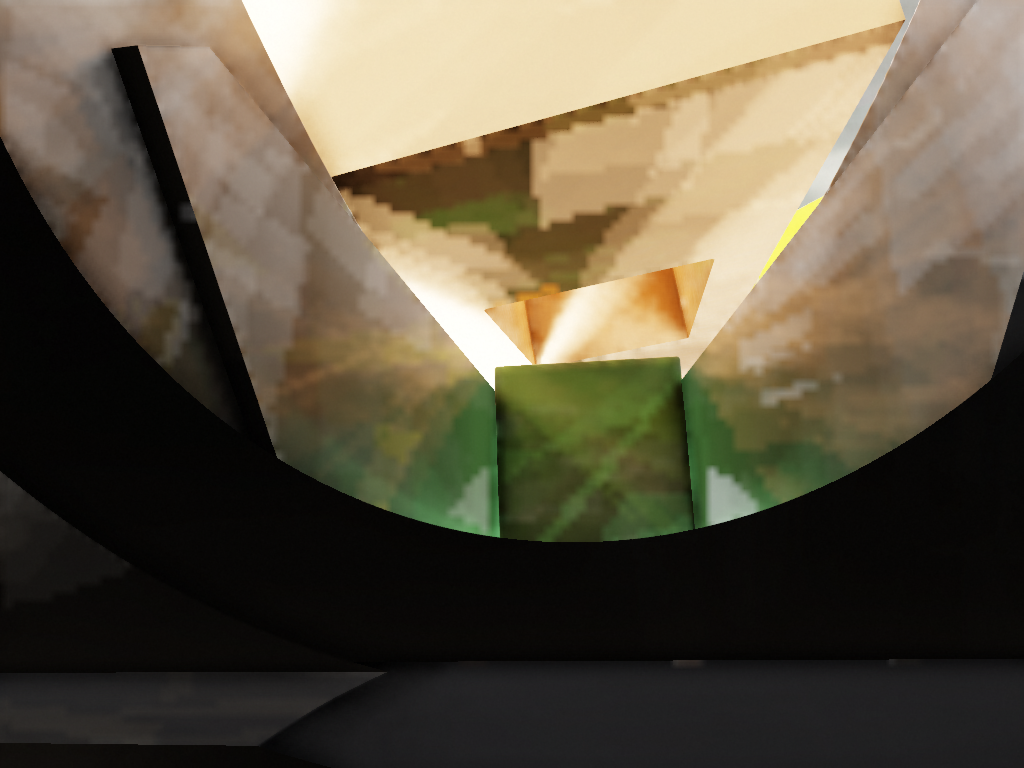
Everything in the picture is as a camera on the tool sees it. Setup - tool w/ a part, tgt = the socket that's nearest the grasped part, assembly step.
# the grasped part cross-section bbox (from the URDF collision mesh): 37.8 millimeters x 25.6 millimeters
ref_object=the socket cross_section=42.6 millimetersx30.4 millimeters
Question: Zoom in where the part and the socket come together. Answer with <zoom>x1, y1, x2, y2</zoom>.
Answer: <zoom>350, 160, 840, 650</zoom>
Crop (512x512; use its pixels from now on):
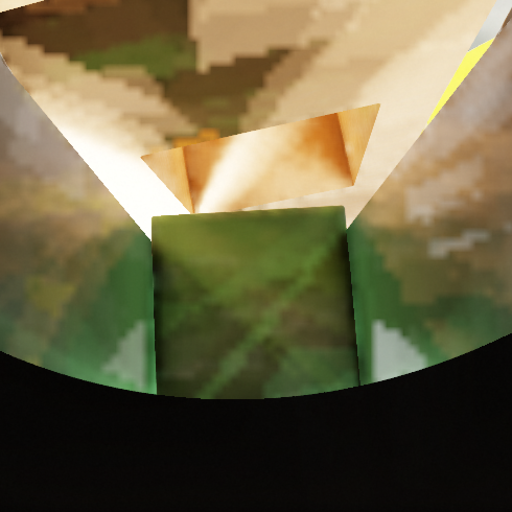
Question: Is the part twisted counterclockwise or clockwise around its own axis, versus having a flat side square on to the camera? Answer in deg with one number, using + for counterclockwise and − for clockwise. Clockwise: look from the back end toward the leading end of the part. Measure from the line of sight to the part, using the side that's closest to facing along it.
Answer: -1
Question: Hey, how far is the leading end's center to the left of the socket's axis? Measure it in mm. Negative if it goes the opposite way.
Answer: +5.0
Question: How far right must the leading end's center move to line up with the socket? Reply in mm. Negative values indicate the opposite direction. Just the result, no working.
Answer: +5.0
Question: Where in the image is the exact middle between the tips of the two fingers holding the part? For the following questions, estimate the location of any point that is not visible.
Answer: (241, 297)
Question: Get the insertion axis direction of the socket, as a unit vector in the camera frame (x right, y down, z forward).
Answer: [-0.16, -0.97, 0.20]
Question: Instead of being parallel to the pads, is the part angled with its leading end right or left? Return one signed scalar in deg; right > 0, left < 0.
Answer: 0
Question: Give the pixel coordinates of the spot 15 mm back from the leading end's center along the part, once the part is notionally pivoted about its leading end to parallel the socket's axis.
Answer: (262, 326)
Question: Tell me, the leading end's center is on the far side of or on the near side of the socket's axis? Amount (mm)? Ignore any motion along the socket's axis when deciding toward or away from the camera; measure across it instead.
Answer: 3.5 mm to the far side
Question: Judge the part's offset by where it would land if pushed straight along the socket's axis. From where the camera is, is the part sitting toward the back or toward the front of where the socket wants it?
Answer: back
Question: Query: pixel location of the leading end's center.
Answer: (244, 233)
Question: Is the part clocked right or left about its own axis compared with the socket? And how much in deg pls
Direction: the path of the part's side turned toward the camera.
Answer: 6 degrees right
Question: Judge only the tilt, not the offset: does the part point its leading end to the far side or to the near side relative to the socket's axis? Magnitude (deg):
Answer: 0 degrees
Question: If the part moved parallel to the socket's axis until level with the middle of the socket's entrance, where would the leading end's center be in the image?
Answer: (236, 185)
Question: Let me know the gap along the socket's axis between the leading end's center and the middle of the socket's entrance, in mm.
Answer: 8.1
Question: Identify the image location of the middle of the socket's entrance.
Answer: (265, 173)
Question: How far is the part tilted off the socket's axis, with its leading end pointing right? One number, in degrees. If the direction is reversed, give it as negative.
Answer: +7
